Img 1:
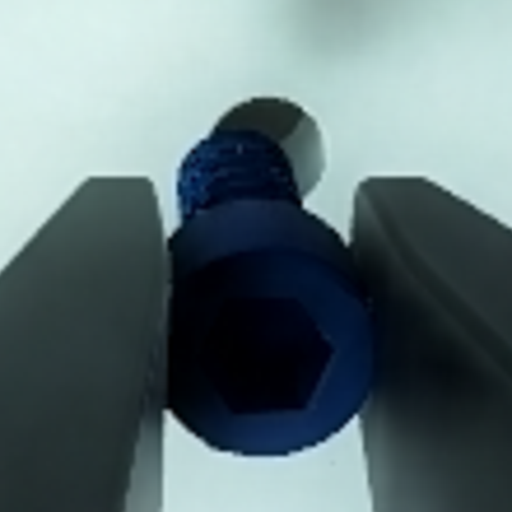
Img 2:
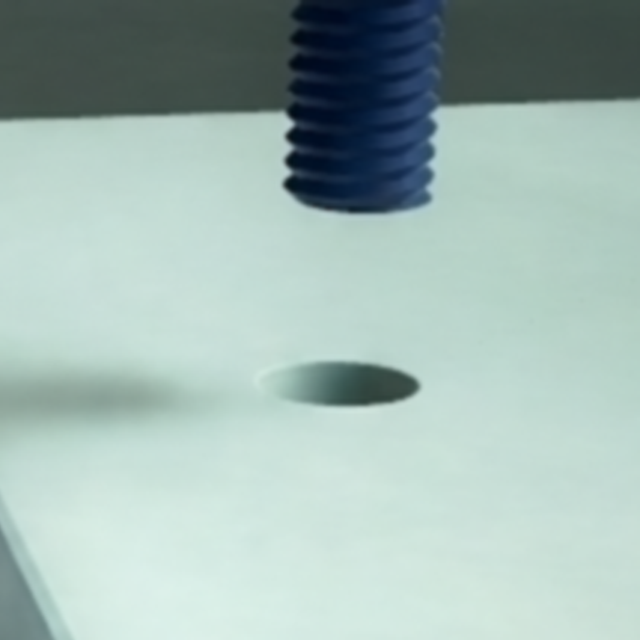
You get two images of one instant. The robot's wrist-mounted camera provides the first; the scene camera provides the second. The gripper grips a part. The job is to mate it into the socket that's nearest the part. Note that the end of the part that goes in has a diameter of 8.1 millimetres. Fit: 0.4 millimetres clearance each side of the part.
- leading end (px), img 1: (234, 180)
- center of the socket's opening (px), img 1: (266, 154)
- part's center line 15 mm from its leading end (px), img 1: (248, 262)
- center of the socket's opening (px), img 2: (338, 381)
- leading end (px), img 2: (357, 196)
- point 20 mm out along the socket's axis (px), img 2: (358, 23)
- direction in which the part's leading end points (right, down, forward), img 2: [0.01, 0.89, 0.46]
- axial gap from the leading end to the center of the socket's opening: 11.5 mm
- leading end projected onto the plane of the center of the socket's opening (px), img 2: (345, 401)
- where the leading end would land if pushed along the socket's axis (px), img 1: (224, 127)

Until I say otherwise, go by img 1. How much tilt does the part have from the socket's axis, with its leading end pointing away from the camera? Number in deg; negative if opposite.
1

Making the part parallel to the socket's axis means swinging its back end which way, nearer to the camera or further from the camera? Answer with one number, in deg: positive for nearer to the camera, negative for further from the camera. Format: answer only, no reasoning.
-1

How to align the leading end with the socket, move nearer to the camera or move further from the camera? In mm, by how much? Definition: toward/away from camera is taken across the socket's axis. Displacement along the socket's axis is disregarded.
further, 2.8 mm

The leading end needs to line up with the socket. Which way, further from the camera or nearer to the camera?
further

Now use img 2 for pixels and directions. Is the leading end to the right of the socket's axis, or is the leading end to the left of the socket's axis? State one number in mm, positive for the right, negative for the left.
0.5

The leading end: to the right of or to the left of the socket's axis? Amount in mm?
right, 0.5 mm
